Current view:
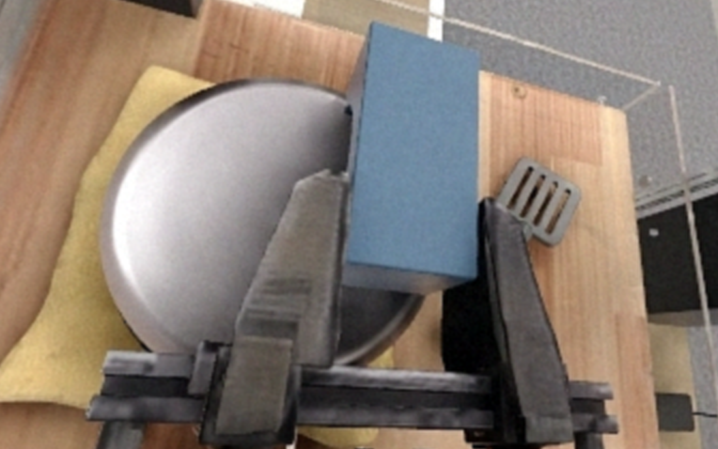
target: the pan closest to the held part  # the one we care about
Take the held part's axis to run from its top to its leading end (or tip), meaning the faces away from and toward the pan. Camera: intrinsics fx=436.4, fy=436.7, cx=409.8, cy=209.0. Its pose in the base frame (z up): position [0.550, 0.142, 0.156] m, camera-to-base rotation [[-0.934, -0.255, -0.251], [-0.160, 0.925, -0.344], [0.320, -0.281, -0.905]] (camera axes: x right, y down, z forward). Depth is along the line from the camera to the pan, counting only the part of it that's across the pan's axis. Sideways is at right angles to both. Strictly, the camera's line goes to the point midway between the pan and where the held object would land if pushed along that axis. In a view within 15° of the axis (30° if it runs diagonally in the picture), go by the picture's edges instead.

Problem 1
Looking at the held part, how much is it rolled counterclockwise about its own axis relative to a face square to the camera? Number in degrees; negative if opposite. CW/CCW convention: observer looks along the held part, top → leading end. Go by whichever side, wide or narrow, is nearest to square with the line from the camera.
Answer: 31
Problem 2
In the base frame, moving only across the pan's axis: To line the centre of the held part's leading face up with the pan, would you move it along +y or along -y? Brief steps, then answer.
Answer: Move right ≈ -18.6 mm, along [-0.96, 0.28, 0.00]
Move farther from the camera ≈ -21.7 mm, along [-0.28, -0.96, 0.00]
y: -18.6 × 0.28 + -21.7 × -0.96 = 15.6 mm
Final answer: +y
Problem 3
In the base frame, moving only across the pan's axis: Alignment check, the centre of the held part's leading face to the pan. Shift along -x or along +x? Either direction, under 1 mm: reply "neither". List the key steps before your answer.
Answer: Move right ≈ -18.6 mm, along [-0.96, 0.28, 0.00]
Move farther from the camera ≈ -21.7 mm, along [-0.28, -0.96, 0.00]
x: -18.6 × -0.96 + -21.7 × -0.28 = 23.9 mm
Final answer: +x
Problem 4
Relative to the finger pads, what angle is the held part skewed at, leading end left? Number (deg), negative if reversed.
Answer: 0
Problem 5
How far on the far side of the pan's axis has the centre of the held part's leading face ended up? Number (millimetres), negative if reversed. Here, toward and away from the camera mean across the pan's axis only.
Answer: 21.7
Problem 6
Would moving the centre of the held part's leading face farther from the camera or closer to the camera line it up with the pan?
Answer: Closer
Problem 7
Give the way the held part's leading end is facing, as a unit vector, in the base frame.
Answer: [0.01, 0.02, -1.00]
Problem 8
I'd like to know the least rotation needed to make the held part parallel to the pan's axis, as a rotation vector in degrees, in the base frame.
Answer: [-1, 0, 0]
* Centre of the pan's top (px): (291, 216)
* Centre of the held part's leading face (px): (386, 185)
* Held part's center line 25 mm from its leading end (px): (415, 150)
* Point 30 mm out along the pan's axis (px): (301, 177)
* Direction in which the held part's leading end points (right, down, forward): [-0.33, 0.29, 0.90]
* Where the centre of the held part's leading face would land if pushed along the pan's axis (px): (385, 186)
